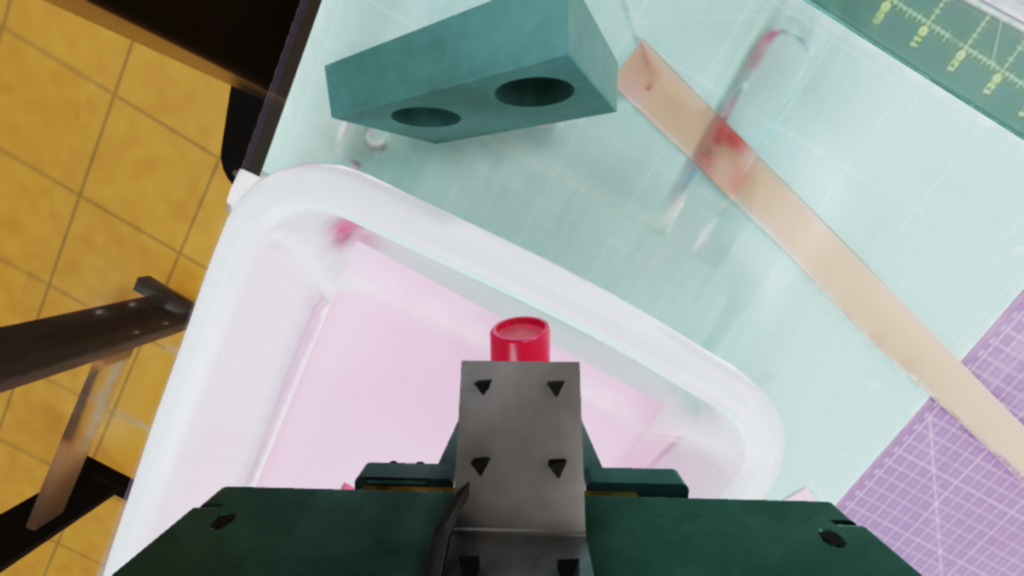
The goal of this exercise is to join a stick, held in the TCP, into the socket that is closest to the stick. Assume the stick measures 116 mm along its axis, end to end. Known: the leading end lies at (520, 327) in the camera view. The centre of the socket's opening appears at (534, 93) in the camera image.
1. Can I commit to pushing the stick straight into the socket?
No. Swing the stick's back end 5 degrees nearer to the camera, pivoting on its leading end. Shift the stick 9 mm to the right and 8 mm nearer to the camera. Then push it straight in.
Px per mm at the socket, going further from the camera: 0.9
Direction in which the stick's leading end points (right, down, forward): [-0.05, -0.96, -0.28]
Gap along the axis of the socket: 94 mm
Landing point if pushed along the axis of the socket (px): (511, 102)
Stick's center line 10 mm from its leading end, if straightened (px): (521, 348)
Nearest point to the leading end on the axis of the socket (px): (540, 332)
